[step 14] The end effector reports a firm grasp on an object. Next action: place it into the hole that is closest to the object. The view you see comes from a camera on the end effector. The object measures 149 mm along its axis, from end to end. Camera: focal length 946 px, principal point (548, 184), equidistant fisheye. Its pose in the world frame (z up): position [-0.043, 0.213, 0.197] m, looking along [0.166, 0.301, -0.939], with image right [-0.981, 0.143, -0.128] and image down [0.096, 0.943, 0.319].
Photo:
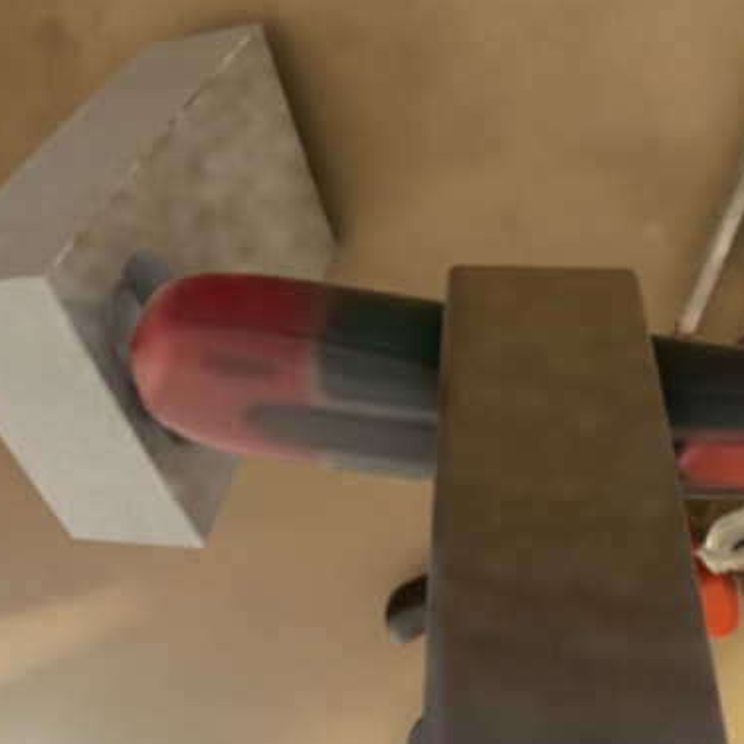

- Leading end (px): (153, 351)
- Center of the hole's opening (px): (166, 350)
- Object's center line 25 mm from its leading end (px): (304, 375)
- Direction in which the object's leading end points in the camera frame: [-0.99, -0.10, 0.02]
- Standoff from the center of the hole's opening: 3 mm
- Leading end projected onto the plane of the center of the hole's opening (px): (139, 352)
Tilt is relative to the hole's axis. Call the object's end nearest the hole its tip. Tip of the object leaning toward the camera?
Yes
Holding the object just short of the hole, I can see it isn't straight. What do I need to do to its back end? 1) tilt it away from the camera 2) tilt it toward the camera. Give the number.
2
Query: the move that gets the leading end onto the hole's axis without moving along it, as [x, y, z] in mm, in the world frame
[0.0, 3.4, -7.1]
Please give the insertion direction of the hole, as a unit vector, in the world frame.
[1.00, 0.01, 0.00]
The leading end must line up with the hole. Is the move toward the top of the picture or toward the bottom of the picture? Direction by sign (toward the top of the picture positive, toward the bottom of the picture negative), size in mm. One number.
0
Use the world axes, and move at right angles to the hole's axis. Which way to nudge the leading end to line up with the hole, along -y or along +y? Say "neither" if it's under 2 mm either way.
+y
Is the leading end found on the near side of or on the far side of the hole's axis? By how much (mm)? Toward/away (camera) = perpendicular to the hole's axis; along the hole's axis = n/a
8 mm to the near side
